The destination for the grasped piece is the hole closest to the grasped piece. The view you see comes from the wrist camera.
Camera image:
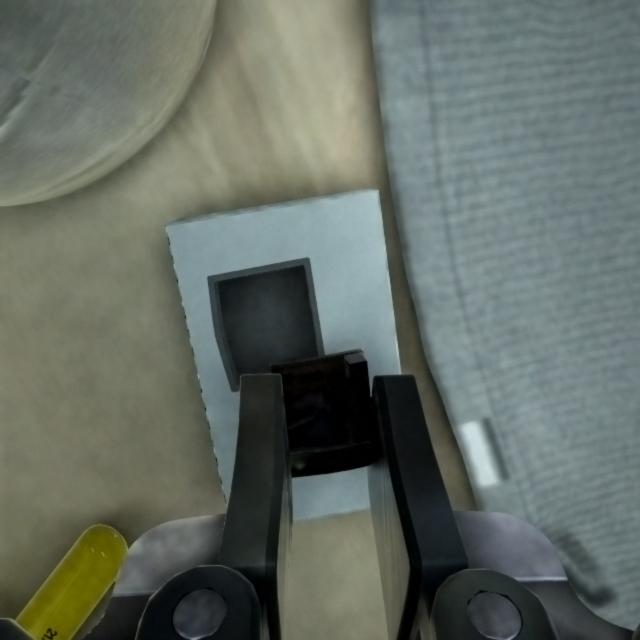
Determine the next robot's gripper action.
Move the grasped piece 9 mm left and 13 mm toward the camera. Then guide it straight in.
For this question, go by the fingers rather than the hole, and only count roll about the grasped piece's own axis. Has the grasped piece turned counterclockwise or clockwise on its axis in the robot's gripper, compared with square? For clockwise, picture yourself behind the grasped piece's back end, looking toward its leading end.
counterclockwise
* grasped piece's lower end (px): (320, 408)
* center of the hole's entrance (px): (267, 326)
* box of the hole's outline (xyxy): [209, 265, 321, 386]
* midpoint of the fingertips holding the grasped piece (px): (326, 421)
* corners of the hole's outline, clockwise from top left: (209, 280), (304, 265), (321, 371), (231, 386)
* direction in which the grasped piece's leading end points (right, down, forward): [-0.10, -0.23, 0.97]
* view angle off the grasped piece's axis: 22.8°
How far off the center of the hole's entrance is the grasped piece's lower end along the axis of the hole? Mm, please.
Unclear when looking along the axis: roughly 4 to 16 mm. A look from the side would help.
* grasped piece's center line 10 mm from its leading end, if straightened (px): (325, 431)
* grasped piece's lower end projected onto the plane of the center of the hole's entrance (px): (315, 384)
